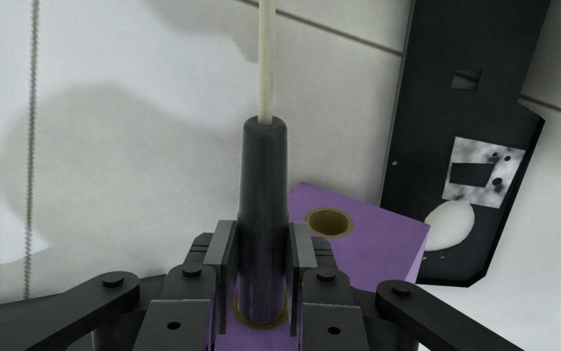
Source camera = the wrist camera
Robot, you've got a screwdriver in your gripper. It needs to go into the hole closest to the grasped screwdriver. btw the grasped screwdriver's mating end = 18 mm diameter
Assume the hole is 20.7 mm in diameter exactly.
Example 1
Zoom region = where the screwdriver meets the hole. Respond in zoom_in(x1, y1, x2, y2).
zoom_in(180, 161, 370, 351)
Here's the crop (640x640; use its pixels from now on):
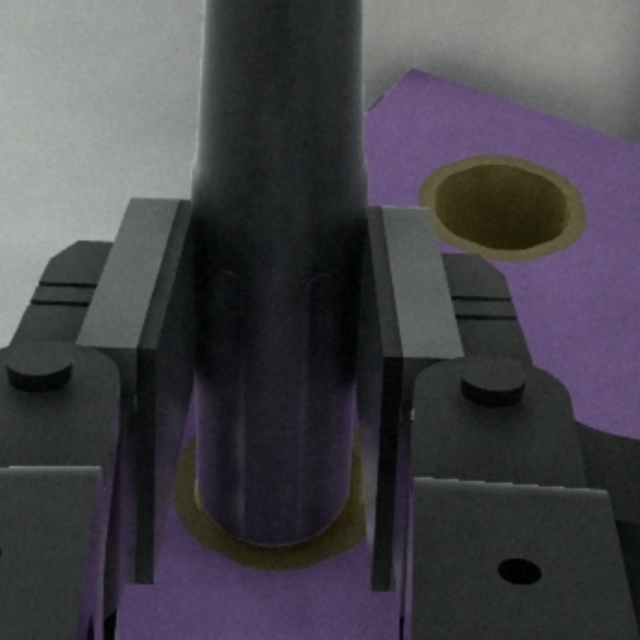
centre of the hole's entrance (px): (279, 481)
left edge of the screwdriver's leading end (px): (204, 497)
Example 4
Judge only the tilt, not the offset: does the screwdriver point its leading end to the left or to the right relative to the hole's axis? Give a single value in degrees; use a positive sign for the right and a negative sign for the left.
0
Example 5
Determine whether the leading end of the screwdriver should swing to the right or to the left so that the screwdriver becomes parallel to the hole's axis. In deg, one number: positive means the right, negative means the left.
0
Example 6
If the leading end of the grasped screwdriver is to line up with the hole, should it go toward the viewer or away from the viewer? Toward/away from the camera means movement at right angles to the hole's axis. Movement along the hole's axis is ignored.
away
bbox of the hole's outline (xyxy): [194, 417, 363, 552]
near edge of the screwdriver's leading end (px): (272, 555)
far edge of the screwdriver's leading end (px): (274, 445)
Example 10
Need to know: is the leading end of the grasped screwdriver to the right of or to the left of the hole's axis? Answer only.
left
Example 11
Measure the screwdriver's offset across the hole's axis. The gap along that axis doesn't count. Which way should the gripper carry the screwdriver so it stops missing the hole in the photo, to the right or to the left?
It should carry it to the right.
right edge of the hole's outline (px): (366, 481)
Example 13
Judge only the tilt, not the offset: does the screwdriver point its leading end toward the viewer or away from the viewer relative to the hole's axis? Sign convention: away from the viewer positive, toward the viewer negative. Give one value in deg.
0
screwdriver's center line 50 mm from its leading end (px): (280, 158)
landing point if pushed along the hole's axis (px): (273, 502)
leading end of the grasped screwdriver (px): (273, 498)
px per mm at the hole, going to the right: 8.3
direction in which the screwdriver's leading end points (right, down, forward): [-0.04, 0.84, 0.54]
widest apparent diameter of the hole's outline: 171 px
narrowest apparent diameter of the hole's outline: 135 px
